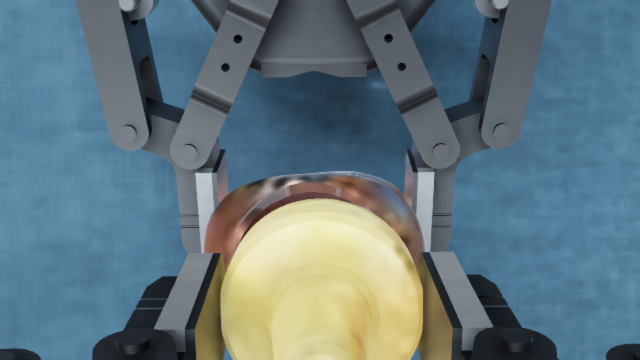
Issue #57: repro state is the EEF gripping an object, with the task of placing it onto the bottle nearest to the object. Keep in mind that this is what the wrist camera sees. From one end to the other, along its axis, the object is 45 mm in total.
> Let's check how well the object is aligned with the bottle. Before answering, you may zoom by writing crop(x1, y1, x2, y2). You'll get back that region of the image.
crop(190, 20, 530, 360)
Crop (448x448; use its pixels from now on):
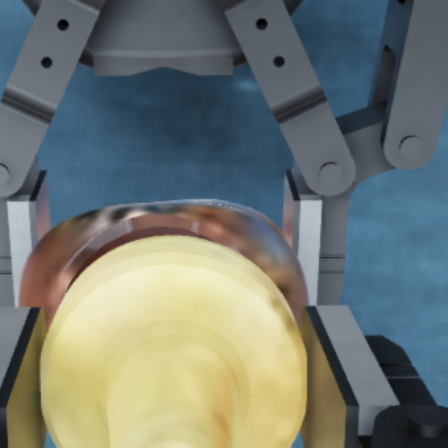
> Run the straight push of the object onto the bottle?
Not yet. Tilt the object's rear end 9.0° up in the image, pivoting on its leading end. Move the object 1.9 mm left and 3.2 mm up in the image. Then guide it straight on.
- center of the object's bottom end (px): (173, 358)
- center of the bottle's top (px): (162, 333)
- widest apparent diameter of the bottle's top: 212 px
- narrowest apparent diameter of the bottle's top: 207 px
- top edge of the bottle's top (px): (162, 227)
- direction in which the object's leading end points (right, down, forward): [0.00, -0.15, 0.99]
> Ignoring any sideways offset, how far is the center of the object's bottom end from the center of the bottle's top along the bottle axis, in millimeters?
Unclear from nearly end-on: probably 0 to 16 mm. A side view would help.
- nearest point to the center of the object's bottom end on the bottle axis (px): (161, 338)
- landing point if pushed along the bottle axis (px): (173, 351)
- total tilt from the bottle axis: 9.0°
